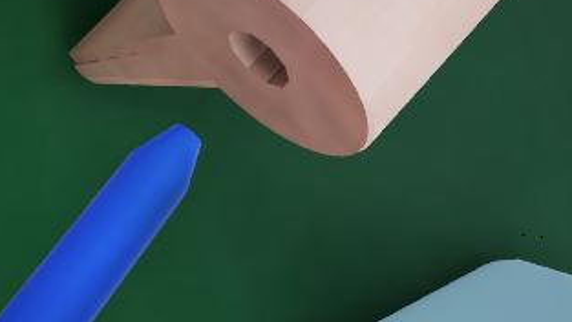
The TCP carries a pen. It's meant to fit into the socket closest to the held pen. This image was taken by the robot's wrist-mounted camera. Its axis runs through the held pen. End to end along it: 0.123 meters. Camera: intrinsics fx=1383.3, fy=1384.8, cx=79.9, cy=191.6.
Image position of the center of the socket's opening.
(258, 58)

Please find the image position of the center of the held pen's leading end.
(187, 134)

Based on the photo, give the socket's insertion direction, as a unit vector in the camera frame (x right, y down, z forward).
[0.67, -0.70, 0.23]

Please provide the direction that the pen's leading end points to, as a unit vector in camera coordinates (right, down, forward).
[0.60, -0.76, 0.26]

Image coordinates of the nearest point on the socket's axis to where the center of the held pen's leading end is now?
(191, 130)

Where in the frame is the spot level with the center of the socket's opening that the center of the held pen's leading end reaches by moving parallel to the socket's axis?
(254, 64)

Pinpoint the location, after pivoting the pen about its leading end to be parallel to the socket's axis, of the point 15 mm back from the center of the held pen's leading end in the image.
(83, 245)

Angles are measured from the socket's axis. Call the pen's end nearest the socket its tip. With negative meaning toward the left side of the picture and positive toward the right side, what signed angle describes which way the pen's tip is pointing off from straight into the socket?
-5°

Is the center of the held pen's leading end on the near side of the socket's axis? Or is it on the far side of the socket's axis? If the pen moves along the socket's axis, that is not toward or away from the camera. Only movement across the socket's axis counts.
far side

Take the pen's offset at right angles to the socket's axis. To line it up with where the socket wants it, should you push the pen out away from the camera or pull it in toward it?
Pull in
